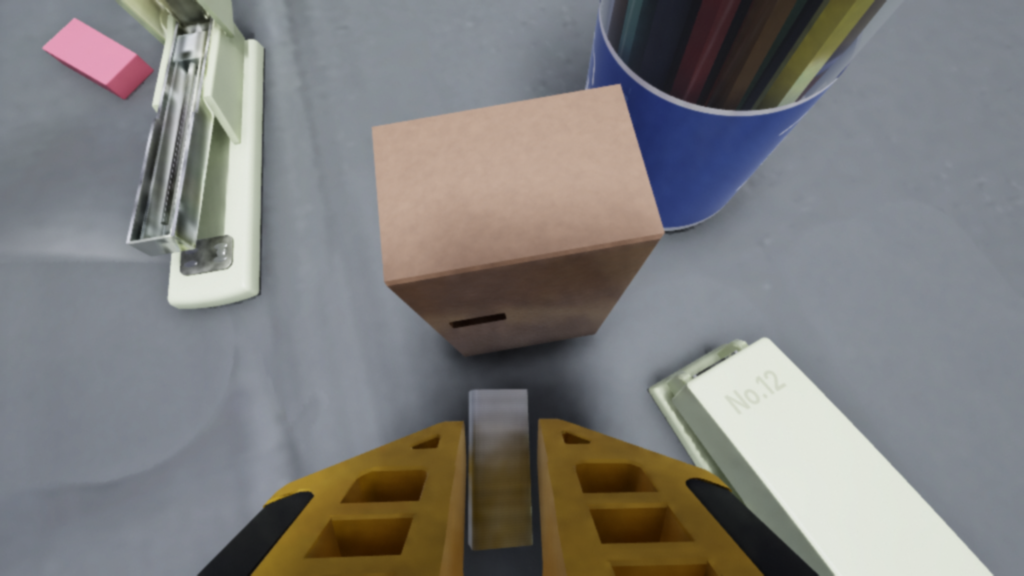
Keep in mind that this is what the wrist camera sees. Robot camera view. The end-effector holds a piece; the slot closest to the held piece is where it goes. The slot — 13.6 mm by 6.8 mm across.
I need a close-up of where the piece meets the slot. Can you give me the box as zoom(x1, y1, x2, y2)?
zoom(290, 216, 650, 576)
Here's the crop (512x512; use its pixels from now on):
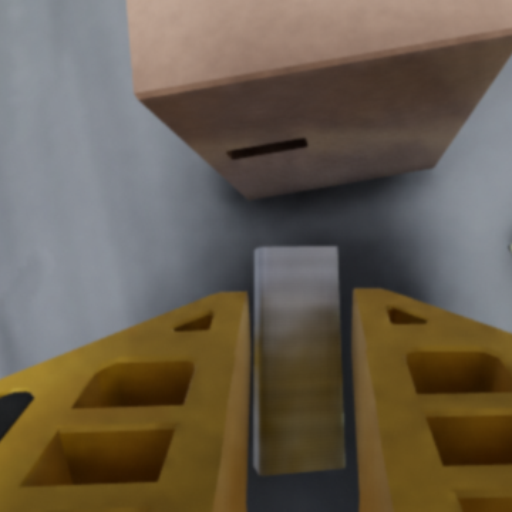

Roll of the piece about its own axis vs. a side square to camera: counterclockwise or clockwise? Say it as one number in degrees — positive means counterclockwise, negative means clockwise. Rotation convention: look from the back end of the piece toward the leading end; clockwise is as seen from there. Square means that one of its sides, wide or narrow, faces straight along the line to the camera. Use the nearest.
-12.0

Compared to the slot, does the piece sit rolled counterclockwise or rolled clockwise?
clockwise

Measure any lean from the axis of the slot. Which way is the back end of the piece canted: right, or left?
It's canted left.

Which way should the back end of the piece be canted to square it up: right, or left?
It should be canted right.

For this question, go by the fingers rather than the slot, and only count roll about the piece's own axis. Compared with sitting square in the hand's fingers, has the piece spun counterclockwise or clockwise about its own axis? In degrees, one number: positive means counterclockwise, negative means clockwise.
-12.2
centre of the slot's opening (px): (267, 149)
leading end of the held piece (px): (296, 248)
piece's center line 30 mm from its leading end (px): (299, 455)
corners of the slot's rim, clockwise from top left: (224, 151), (305, 137), (308, 146), (232, 159)
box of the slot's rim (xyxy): [224, 137, 308, 159]
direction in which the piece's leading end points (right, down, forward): [-0.03, -0.95, 0.30]
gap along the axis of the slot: 0.0171 m
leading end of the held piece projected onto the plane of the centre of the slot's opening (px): (280, 147)
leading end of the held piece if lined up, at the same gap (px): (282, 250)
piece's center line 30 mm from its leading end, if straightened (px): (326, 452)
